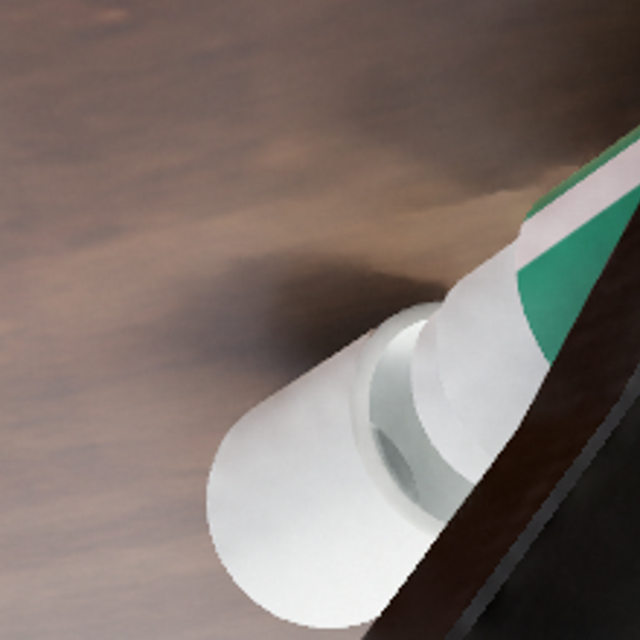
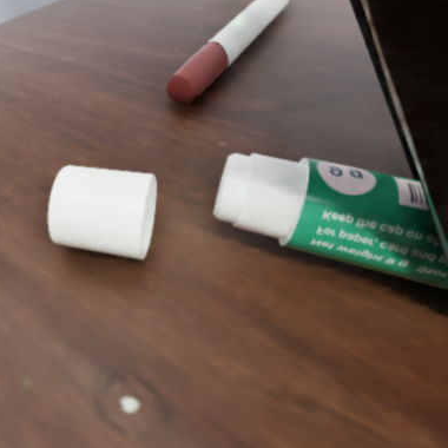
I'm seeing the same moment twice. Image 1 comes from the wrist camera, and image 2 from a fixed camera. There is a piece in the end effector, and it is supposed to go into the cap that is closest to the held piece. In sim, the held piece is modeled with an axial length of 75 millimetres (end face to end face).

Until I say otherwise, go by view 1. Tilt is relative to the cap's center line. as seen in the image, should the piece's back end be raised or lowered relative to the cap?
it should be lowered.
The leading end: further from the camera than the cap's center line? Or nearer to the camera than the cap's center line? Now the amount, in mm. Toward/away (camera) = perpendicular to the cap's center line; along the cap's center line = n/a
9.2 mm nearer
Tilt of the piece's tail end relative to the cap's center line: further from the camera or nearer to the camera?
further
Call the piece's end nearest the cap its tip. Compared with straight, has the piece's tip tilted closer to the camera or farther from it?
Closer to the camera.
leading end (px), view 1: (493, 403)
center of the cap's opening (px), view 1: (468, 421)
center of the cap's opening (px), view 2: (149, 216)
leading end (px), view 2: (221, 185)
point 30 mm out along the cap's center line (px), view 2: (296, 237)
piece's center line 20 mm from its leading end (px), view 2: (321, 208)
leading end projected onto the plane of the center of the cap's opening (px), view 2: (155, 177)
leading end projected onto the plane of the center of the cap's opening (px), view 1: (377, 472)
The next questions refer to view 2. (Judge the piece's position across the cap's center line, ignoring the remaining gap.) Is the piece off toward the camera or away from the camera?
away from the camera
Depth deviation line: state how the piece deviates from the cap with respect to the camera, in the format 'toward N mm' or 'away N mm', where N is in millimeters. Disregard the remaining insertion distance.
away 1.5 mm
